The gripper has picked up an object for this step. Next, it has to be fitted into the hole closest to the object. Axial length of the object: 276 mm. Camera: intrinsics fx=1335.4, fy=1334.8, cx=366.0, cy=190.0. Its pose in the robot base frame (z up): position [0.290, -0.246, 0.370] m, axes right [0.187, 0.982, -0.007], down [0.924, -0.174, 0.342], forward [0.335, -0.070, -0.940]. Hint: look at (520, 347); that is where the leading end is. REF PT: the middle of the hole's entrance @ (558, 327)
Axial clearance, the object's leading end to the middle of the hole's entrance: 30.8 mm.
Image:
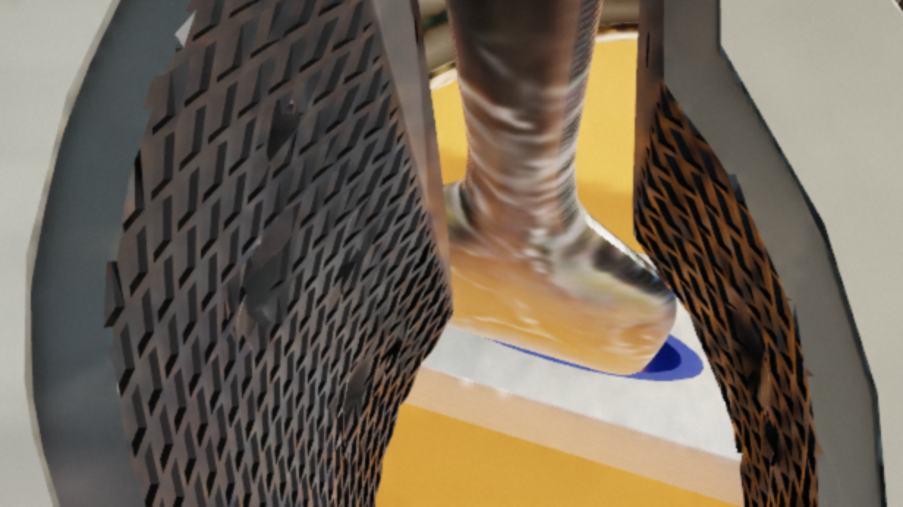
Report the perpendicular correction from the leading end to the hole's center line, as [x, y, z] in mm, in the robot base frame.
[-7.0, 8.2, -5.8]

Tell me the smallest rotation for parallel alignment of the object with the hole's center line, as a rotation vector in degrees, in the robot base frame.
[1, 0, 1]

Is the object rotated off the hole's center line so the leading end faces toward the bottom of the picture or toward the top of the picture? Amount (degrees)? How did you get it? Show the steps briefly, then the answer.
Leading end at (520, 347)
50 mm back along its center line: (520, 261)
If it were straight, that would be at (513, 259)
The difference has a component of 2.0 px toward the bottom of the picture
At about 7.93 px/mm, that's 2.0 / 7.93 = 0.3 mm
Its rear end leans asin(0.3 / 50) = 0° that way
Final answer: 0°

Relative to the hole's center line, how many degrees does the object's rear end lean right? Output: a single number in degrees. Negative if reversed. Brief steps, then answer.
Leading end at (520, 347)
50 mm back along its center line: (520, 261)
If it were straight, that would be at (513, 259)
The difference has a component of 7.3 px right
At about 8.29 px/mm, that's 7.3 / 8.29 = 0.9 mm
Its rear end leans asin(0.9 / 50) = 1° that way, so its leading end points left
Final answer: 1

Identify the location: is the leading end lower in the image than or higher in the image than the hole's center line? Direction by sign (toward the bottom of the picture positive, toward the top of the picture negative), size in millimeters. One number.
10.2

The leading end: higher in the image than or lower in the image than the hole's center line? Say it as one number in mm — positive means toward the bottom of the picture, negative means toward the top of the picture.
10.2

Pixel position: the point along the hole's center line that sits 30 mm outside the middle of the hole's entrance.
(560, 284)

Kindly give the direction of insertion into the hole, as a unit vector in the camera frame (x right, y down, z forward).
[0.12, 0.32, 0.94]

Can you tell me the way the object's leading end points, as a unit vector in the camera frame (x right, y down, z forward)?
[0.11, 0.32, 0.94]

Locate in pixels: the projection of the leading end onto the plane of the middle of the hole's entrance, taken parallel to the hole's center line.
(522, 384)

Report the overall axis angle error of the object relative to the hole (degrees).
1°
